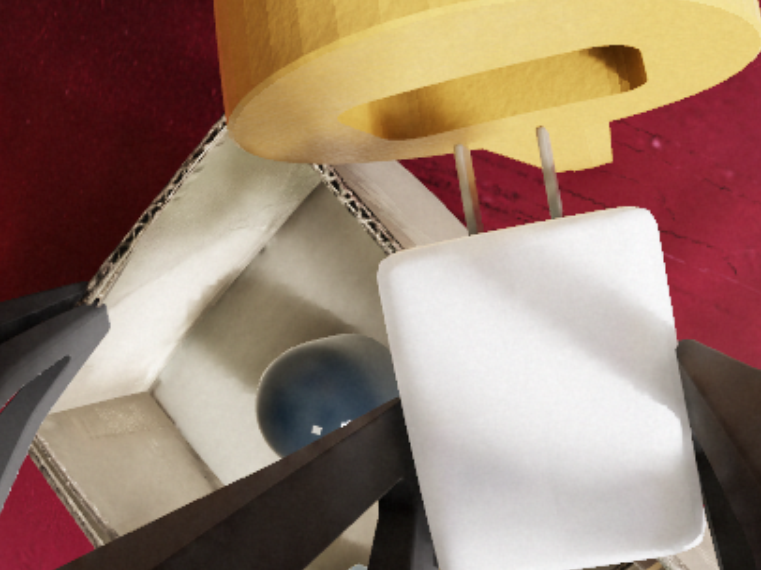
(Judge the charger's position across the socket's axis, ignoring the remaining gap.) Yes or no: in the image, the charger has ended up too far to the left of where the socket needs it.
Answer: Yes

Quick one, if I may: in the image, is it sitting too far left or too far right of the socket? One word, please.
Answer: left

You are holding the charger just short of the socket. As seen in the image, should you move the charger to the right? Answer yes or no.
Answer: Yes

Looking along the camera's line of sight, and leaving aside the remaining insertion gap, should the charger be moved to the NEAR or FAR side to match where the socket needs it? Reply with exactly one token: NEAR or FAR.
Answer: FAR

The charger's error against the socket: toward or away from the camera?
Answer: Toward

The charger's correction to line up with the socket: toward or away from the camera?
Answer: Away
